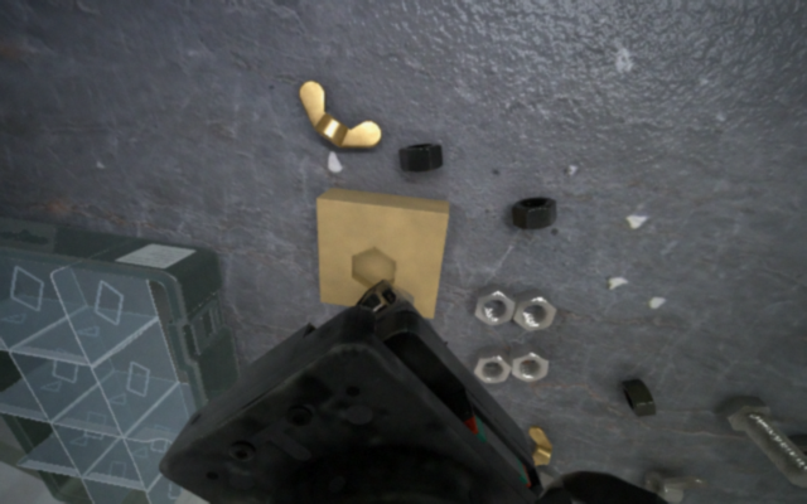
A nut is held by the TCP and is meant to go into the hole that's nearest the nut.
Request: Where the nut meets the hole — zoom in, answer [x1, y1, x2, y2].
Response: [280, 190, 460, 370]
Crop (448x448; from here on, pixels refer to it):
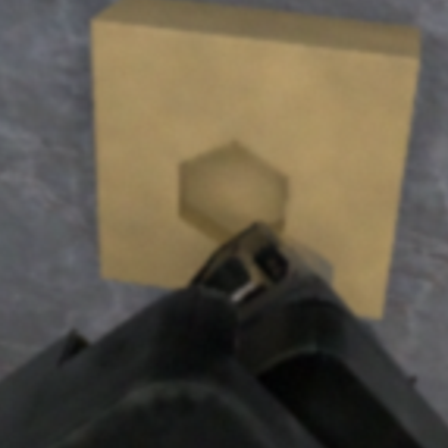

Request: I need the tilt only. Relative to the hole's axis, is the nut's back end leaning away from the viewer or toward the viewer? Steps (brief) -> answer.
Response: Leading end at [282, 276]
10 mm back along its center line: [272, 307]
If it were straight, that would be at [274, 302]
The difference has a component of 5.1 px away from the viewer
At about 3.76 px/mm, that's 5.1 / 3.76 = 1.4 mm
Its back end leans asin(1.4 / 10) = 8° that way, so its leading end points toward the viewer
So: Away

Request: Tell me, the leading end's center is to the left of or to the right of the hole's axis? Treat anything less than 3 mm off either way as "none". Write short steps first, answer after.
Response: Leading end at [282, 276], hole at [232, 197]
Gap along the axis ≈ 16.3 mm
Pushed straight in, it lands at [292, 239]
Its miss has a component of 71.7 px to the right
Scale that way ≈ 4.09 px/mm
Offset = 71.7 / 4.09 = 17.5 mm
So: Right

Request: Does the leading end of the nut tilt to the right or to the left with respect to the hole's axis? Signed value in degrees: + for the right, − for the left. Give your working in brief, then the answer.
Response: Leading end at [282, 276]
10 mm back along its center line: [272, 307]
If it were straight, that would be at [274, 302]
The difference has a component of 0.1 px to the left
At about 4.61 px/mm, that's 0.1 / 4.61 = 0.0 mm
Its back end leans asin(0.0 / 10) = 0° that way
So: 0

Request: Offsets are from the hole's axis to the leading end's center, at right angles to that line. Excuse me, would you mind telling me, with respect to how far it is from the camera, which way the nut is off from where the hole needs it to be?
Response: Too far from the camera

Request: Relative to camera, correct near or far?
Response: Near

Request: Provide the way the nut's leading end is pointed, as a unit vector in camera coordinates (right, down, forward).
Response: [0.18, -0.53, 0.83]

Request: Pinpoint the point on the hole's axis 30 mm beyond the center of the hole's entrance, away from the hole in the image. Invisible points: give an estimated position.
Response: [200, 265]
